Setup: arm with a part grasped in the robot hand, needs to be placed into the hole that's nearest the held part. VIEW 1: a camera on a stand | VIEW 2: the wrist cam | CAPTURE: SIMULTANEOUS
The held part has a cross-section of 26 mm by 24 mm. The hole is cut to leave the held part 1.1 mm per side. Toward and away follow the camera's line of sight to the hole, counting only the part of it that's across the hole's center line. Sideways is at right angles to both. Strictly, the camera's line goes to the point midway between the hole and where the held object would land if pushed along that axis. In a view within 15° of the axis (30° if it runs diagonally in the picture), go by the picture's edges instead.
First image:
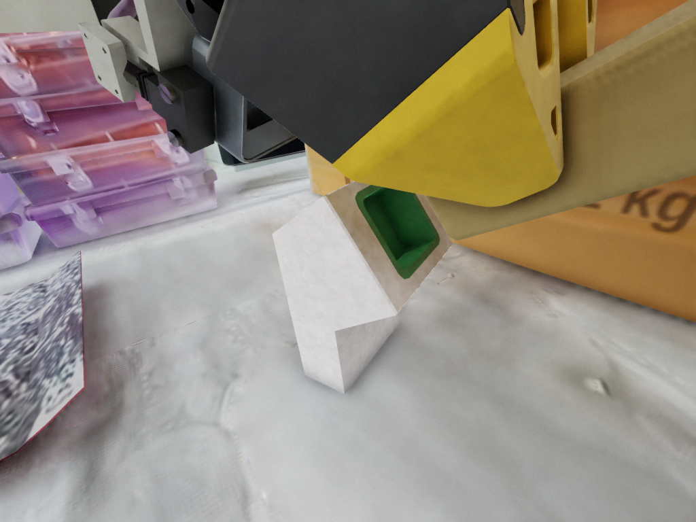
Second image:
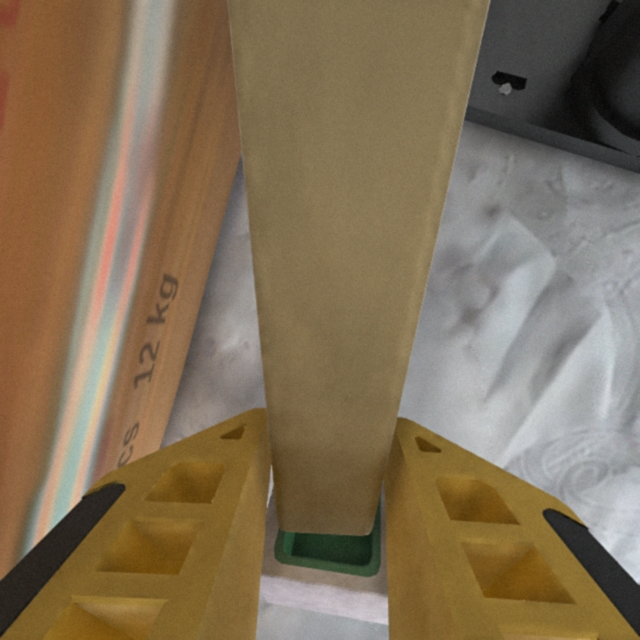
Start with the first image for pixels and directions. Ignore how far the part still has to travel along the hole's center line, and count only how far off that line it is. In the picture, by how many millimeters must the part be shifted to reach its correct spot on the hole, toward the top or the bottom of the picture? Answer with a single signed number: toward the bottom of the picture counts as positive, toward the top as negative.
+2.2 mm
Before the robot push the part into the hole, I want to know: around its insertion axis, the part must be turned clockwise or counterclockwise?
Clockwise
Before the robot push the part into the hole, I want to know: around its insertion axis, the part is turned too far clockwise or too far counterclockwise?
Too far counterclockwise
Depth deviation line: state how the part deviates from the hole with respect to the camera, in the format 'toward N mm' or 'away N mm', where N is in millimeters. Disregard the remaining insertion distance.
toward 0.6 mm
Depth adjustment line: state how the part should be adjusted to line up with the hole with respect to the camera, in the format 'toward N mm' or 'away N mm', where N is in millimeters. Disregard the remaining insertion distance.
away 0.6 mm
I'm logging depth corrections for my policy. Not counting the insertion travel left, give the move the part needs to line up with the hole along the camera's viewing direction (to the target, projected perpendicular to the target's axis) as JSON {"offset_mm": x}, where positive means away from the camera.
{"offset_mm": 0.6}
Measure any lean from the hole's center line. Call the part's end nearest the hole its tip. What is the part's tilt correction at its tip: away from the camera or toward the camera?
The tip needs 6.5° toward the camera.
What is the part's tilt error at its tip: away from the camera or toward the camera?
The tip is off by 6.5° away from the camera.
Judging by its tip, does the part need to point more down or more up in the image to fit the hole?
down
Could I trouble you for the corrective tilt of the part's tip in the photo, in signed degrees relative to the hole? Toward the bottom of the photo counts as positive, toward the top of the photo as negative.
+4.7°
